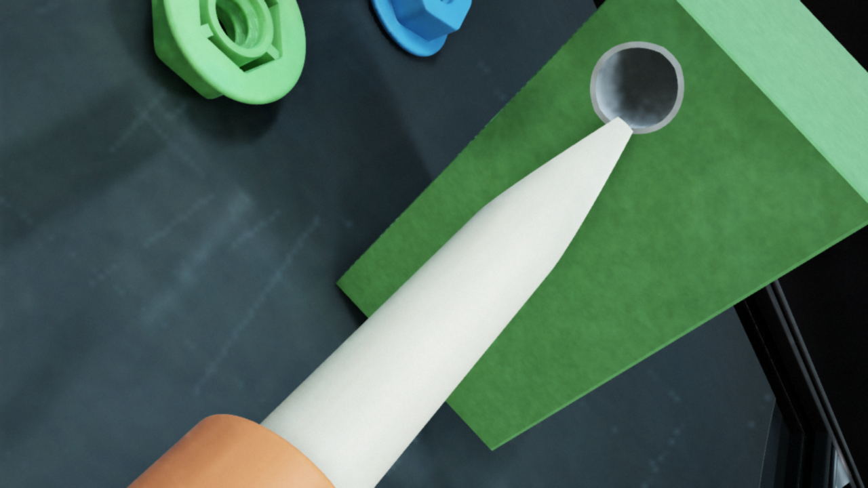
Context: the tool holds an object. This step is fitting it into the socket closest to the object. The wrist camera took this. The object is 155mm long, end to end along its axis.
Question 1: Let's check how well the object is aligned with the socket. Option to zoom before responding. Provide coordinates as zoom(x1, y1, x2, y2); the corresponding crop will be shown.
zoom(330, 0, 750, 420)
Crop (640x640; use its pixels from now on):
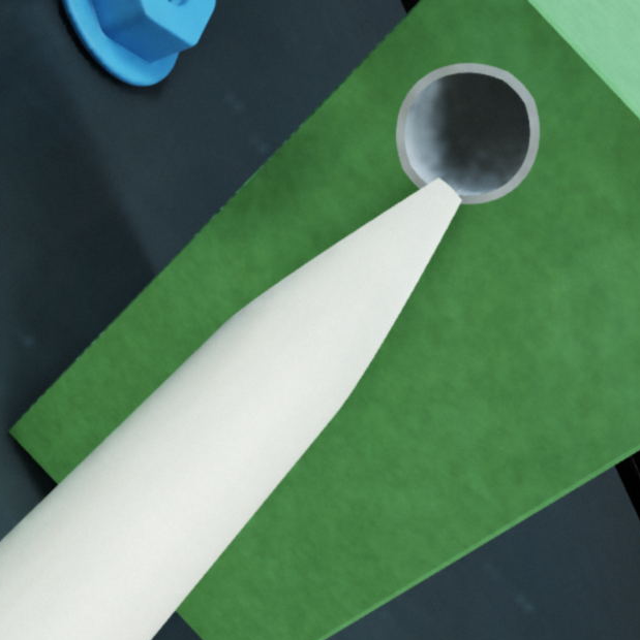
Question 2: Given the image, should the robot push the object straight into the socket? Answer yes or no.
No. Swing the object's back end 2.9° right and 5.2° up in the image, pivoting on its leading end. Shift the object 1 mm right and 5 mm up in the image. Then slide it straight in.
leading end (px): (411, 224)
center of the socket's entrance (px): (465, 135)
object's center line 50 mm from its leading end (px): (149, 510)
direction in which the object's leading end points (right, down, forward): [0.53, -0.50, 0.68]
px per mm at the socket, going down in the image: 9.0
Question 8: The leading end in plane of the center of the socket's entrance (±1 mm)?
no
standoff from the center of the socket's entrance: 13 mm
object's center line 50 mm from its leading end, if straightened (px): (179, 471)
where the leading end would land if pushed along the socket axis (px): (452, 182)
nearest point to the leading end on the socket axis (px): (425, 175)
